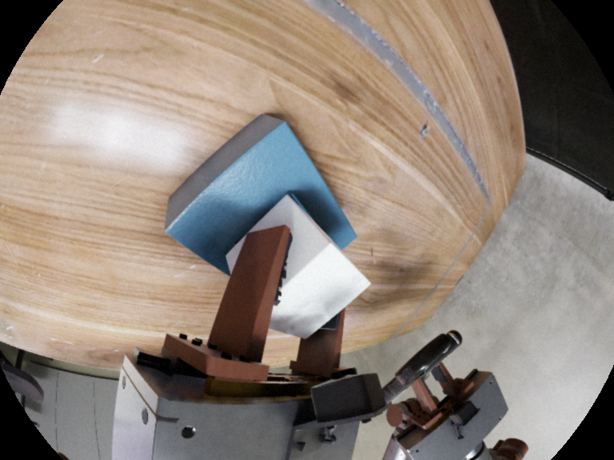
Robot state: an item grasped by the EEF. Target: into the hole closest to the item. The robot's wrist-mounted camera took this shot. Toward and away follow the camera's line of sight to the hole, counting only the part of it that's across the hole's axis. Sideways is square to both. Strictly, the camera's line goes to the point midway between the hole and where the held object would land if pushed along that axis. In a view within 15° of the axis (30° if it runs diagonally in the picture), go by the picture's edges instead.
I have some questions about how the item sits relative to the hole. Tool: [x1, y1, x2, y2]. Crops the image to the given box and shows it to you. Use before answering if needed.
[190, 150, 390, 350]
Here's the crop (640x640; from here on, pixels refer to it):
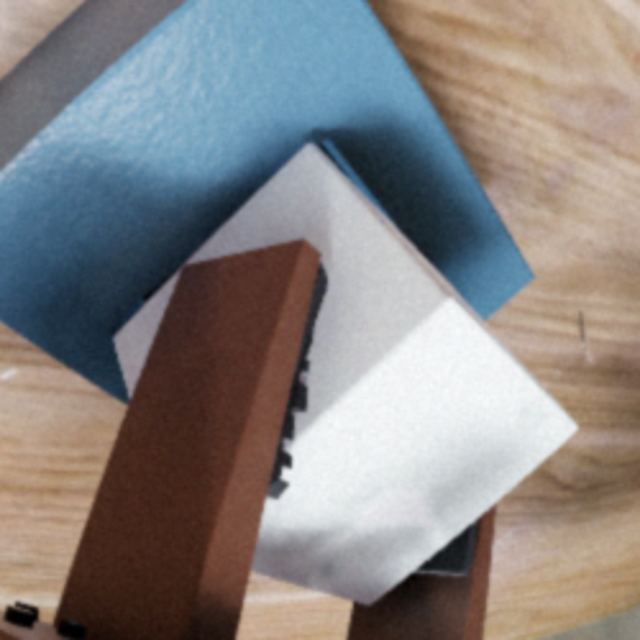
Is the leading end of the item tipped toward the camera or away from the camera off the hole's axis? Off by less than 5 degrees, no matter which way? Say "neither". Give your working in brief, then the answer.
If it were straight, the item would be seen about 43° from end-on
It's seen about 42° from end-on
Its tail end leans 43 - 42 = 1° toward the camera, so its leading end points away from the camera
Answer: neither
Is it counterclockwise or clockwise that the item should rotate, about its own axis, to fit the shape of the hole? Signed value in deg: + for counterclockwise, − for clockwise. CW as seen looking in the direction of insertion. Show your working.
Across its leading end, its midline runs from (201, 390) to (384, 216)
Matched to the hole, that would run from (195, 386) to (390, 221)
So it's rolled about 5° counterclockwise
Answer: -5
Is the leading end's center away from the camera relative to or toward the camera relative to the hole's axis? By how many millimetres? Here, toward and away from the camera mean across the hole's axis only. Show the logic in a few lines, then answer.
Leading end at (290, 305), hole at (291, 310)
Gap along the axis ≈ 3.3 mm
Pushed straight in, it lands at (284, 297)
Its miss has a component of 15.0 px toward the camera
Scale that way ≈ 3.48 px/mm
Offset = 15.0 / 3.48 = 4.3 mm
Answer: 4.3 mm toward
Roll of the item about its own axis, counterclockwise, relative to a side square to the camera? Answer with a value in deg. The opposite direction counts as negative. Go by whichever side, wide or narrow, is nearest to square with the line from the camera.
16
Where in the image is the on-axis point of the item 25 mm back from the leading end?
(338, 384)
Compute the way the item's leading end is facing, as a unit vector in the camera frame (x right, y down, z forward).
[-0.43, -0.52, 0.74]
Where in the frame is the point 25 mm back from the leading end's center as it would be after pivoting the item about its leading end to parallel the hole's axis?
(339, 384)
